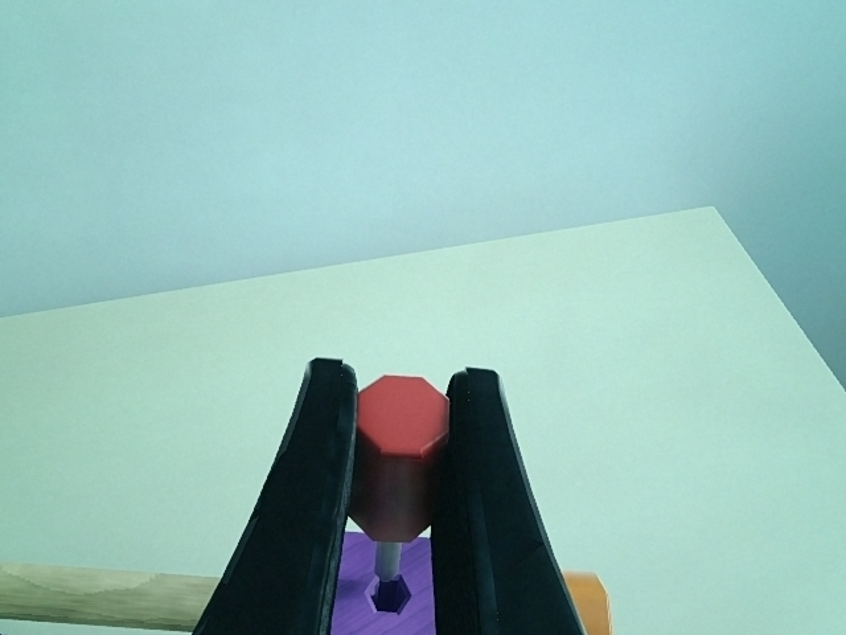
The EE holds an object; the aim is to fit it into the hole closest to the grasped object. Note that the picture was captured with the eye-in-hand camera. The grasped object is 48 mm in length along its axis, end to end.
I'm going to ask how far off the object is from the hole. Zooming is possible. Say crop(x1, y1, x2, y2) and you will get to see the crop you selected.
crop(310, 475, 470, 635)
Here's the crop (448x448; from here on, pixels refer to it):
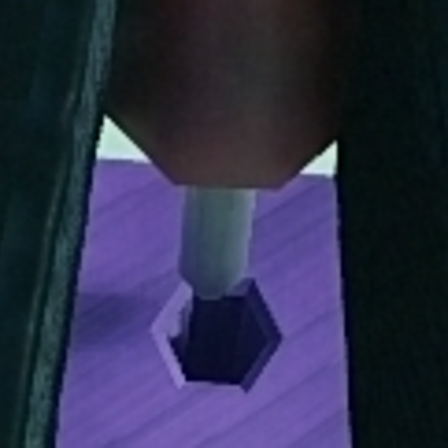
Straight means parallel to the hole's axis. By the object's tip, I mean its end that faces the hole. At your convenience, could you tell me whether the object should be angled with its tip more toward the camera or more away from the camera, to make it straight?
Away
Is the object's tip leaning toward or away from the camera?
It's leaning toward the camera.
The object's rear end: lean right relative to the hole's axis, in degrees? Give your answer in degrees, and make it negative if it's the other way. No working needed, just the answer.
-1
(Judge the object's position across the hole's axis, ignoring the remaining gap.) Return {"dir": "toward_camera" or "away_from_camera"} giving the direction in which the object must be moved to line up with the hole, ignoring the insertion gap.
{"dir": "toward_camera"}
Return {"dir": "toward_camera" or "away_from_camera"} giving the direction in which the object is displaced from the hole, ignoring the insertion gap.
{"dir": "away_from_camera"}
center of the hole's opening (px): [216, 332]
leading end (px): [209, 284]
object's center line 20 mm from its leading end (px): [226, 122]
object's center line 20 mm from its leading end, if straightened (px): [229, 145]
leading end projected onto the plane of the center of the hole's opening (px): [207, 303]
